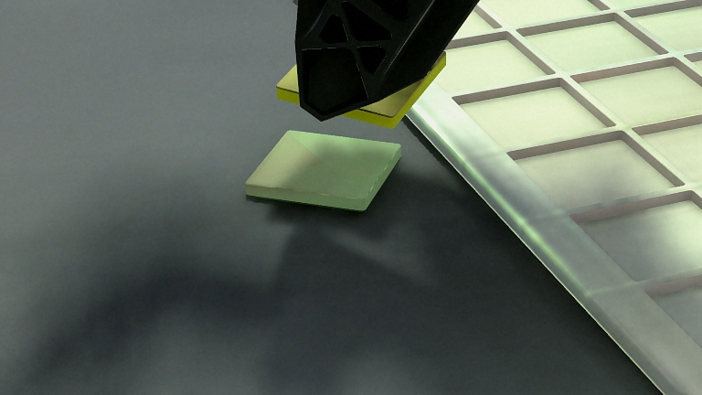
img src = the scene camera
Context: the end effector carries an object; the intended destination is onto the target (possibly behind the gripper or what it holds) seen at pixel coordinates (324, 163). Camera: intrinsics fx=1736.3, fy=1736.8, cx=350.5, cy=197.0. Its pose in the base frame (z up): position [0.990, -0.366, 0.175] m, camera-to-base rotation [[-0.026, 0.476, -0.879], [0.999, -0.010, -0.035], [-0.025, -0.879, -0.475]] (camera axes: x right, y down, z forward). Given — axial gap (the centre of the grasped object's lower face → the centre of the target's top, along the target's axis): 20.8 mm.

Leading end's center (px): [362, 81]
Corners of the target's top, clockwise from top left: [287, 129], [402, 143], [364, 199], [243, 183]
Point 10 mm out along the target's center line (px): [323, 121]
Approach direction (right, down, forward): [0.03, 0.88, 0.48]
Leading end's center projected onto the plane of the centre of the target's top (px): [364, 170]
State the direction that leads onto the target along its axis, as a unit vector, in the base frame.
[0.00, 0.00, -1.00]
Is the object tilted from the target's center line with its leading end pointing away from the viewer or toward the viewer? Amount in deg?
Away, 9 degrees
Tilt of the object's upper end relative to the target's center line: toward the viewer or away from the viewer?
Toward
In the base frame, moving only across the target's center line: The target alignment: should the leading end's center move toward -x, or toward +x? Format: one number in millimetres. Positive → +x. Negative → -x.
-3.5
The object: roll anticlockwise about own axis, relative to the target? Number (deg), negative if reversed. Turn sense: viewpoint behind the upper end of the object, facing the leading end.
-8
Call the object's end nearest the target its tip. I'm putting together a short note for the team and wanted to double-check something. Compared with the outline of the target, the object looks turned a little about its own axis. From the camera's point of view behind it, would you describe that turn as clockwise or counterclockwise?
Clockwise
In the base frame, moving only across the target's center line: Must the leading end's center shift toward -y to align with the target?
Yes
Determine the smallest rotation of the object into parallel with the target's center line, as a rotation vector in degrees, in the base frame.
[0, -9, 0]
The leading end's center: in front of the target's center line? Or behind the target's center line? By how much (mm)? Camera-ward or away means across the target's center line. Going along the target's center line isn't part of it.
In front, 3.9 mm
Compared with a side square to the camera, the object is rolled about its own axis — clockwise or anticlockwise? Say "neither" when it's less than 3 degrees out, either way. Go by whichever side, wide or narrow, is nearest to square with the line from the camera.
Clockwise
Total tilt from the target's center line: 9 degrees
